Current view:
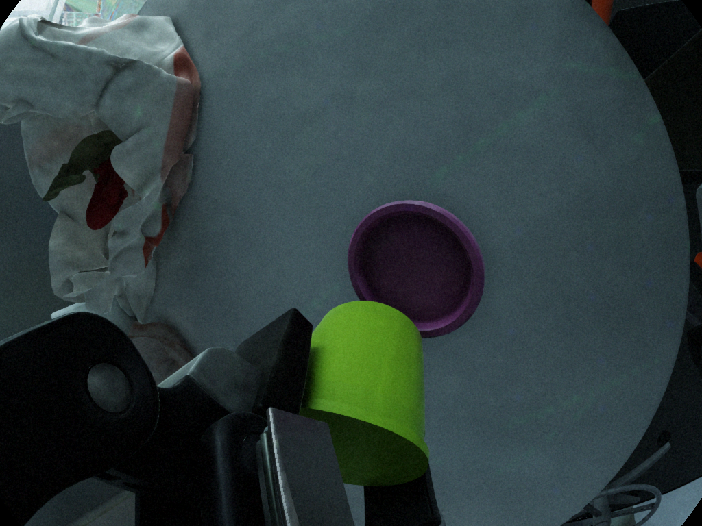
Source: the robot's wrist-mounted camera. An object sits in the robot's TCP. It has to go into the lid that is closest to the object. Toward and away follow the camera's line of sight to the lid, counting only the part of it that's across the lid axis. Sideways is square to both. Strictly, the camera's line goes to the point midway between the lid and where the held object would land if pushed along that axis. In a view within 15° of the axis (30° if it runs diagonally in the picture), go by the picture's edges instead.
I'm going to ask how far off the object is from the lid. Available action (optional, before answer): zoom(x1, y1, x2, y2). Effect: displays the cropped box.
zoom(180, 146, 560, 526)
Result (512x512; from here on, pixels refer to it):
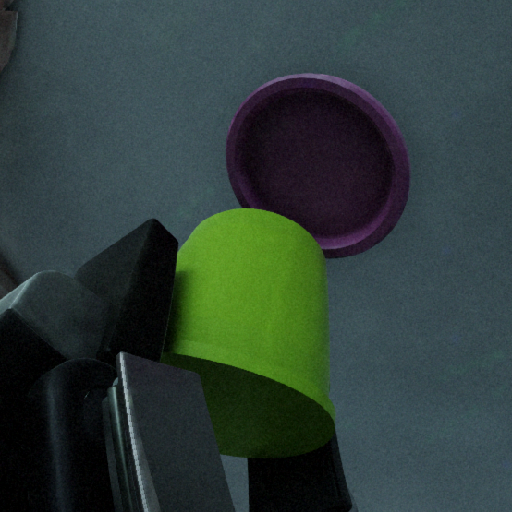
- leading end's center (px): [257, 261]
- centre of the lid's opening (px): [310, 171]
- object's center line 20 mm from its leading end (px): [243, 319]
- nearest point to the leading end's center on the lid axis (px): [300, 181]
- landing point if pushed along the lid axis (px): [269, 248]

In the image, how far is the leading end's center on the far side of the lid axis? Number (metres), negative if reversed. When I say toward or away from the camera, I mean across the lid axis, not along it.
+0.0257

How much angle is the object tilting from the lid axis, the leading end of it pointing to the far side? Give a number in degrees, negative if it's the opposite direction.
0

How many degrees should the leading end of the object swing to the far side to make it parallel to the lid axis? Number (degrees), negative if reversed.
0
